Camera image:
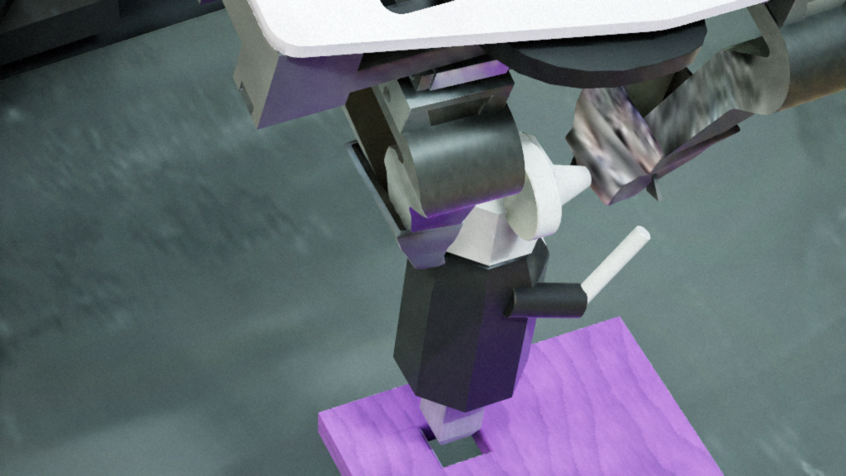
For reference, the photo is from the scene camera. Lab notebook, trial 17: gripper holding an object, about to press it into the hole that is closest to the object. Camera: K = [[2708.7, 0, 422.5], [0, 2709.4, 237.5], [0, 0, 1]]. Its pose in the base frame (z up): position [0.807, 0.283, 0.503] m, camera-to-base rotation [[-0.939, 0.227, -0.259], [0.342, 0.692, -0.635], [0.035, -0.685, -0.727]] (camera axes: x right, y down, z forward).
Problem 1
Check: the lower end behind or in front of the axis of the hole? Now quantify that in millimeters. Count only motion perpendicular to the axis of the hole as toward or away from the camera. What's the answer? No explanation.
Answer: 1 mm behind
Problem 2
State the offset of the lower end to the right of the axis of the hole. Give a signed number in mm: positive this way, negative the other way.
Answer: -2
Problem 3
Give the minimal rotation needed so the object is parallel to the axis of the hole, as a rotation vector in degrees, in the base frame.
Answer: [3, 3, 0]
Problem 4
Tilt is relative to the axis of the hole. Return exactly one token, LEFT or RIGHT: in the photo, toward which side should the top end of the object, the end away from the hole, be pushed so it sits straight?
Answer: LEFT
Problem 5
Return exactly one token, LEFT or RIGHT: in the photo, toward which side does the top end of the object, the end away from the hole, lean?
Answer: RIGHT
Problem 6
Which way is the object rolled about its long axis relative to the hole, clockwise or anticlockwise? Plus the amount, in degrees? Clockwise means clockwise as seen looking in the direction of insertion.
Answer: 2 deg anticlockwise
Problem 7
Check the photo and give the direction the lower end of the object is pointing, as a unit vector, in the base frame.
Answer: [0.05, -0.06, -1.00]
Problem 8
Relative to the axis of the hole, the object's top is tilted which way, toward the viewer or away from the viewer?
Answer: Toward
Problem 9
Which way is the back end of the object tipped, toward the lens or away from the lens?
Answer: Toward the lens
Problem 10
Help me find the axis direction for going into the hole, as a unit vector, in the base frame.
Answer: [0.00, 0.00, -1.00]
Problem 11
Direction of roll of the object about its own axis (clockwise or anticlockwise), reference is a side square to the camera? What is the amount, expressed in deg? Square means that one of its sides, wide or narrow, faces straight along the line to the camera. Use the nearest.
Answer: 34 deg anticlockwise
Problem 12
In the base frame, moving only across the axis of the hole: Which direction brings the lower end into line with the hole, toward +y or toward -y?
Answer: +y
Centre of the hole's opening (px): (456, 438)
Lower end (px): (448, 428)
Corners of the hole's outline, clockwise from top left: (420, 426), (469, 410), (492, 450), (442, 466)
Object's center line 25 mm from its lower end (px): (461, 356)
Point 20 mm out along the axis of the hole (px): (460, 377)
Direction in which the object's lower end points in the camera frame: [-0.10, 0.65, 0.75]
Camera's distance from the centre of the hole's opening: 58.0 cm
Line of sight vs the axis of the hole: 39 deg
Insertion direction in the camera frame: [-0.04, 0.69, 0.73]
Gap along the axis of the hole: 2 mm
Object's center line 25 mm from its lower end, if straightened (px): (453, 352)
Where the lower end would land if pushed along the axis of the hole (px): (448, 433)
